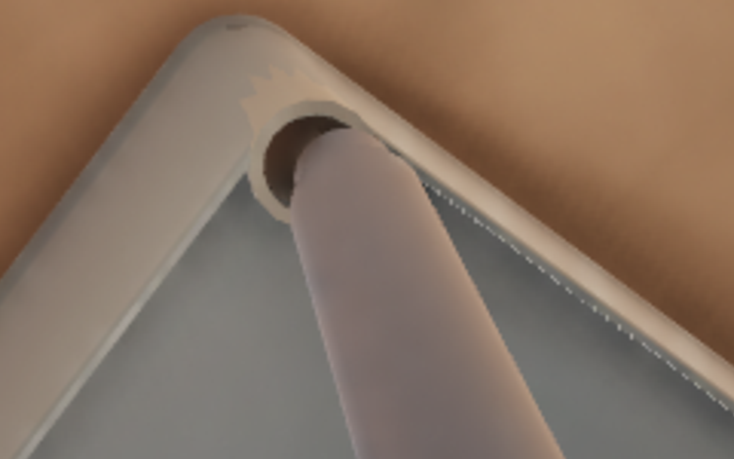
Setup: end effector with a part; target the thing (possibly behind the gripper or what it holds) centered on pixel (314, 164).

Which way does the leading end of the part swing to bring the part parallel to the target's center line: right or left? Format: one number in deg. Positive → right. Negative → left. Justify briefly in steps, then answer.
Leading end at (345, 178)
50 mm back along its center line: (385, 279)
If it were straight, that would be at (444, 280)
The difference has a component of 58.6 px left
At about 9.37 px/mm, that's 58.6 / 9.37 = 6.3 mm
Its back end leans asin(6.3 / 50) = 7° that way, so its leading end points right
So: -7
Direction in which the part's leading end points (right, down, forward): [0.04, -0.11, 0.99]
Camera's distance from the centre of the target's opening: 35.2 cm
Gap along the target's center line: 6.4 mm
